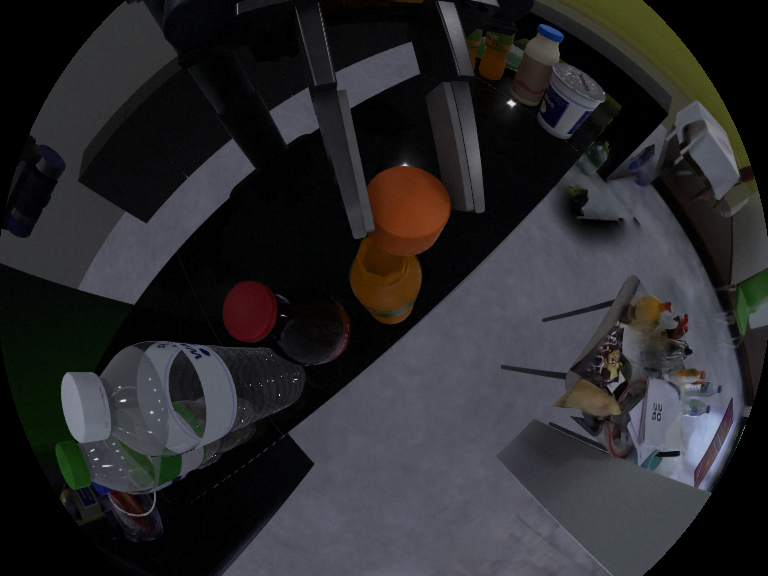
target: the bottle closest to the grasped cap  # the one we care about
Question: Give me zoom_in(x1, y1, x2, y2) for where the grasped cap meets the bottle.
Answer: zoom_in(340, 170, 480, 310)
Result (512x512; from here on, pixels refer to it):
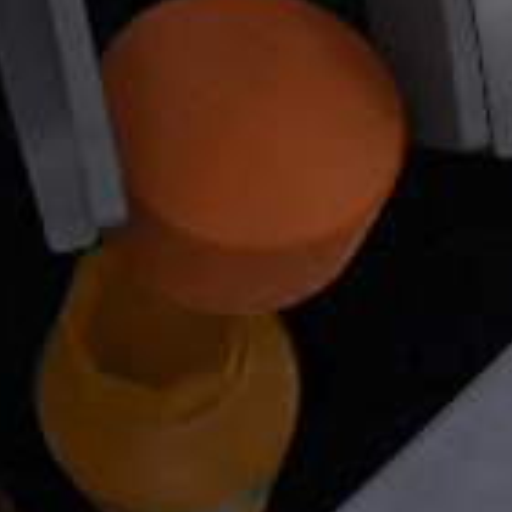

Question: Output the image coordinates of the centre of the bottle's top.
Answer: (153,308)

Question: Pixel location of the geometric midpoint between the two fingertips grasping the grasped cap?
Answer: (276,177)

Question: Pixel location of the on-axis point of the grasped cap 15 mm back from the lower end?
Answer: (248,117)

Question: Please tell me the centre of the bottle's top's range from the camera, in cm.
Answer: 13.8 cm

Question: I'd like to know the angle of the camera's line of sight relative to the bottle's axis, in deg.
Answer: 20.1°

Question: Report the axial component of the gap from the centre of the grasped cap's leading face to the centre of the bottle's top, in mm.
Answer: 29 mm

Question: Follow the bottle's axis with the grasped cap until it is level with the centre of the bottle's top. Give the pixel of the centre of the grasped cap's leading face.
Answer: (227,277)

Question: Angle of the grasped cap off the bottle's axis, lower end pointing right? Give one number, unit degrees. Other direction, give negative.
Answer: -6.7

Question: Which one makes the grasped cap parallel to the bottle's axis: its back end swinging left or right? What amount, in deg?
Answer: Left, 6.7°

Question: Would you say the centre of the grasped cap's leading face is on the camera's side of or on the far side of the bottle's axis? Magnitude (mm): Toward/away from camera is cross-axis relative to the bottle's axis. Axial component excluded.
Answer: Far side, 4 mm
